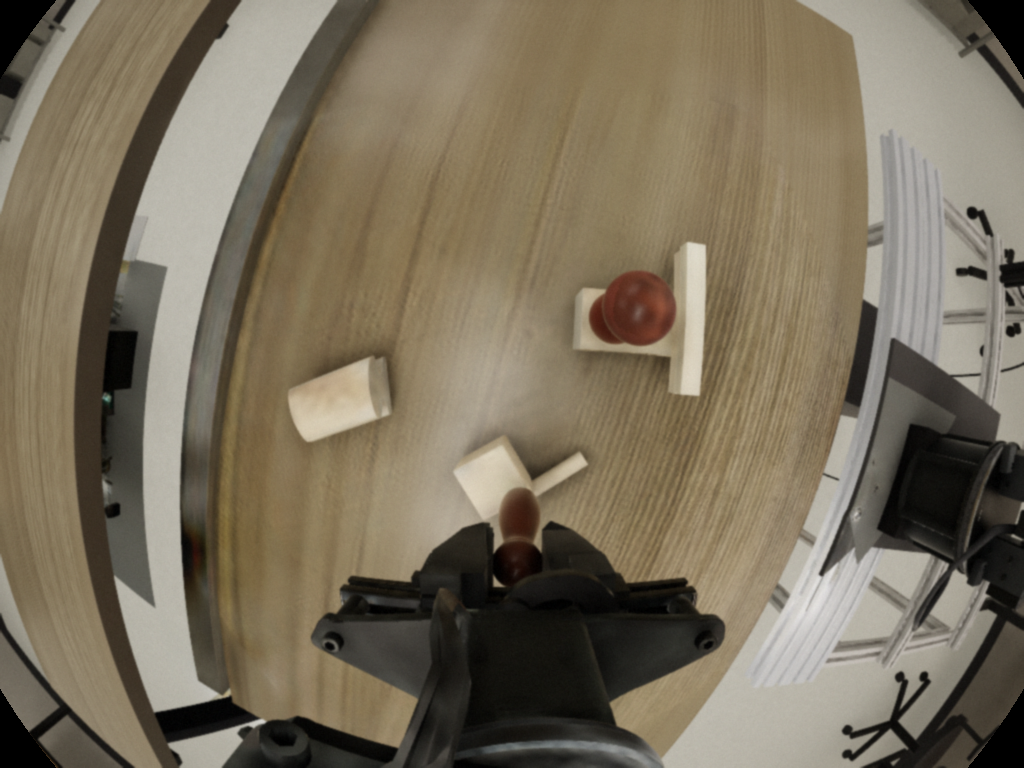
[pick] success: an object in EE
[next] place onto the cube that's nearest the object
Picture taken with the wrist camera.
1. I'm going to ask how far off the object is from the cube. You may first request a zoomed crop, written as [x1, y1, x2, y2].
[430, 370, 650, 590]
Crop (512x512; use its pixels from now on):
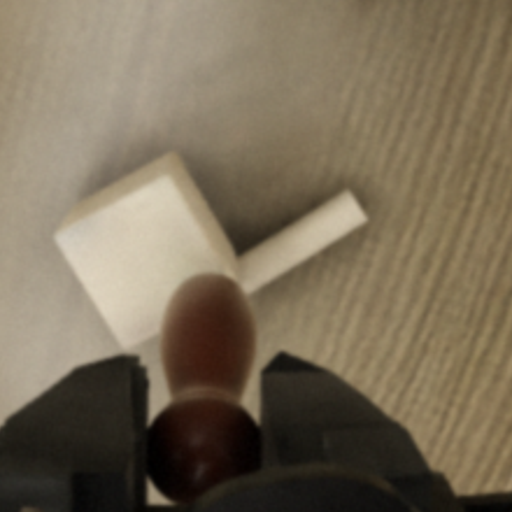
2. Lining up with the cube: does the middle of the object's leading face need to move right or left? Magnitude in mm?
Left, 14.5 mm
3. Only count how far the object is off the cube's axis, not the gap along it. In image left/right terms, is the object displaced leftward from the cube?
No
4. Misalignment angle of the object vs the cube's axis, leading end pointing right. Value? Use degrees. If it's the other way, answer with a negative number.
0
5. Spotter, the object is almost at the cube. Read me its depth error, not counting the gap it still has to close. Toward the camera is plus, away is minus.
-6.9 mm
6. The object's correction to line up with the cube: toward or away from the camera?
Toward
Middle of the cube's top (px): (145, 266)
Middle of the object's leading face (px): (209, 310)
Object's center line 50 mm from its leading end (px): (205, 414)
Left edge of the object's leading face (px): (168, 305)
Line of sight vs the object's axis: 20°
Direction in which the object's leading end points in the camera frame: [0.03, -0.06, 1.00]
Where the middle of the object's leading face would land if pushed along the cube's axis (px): (209, 304)
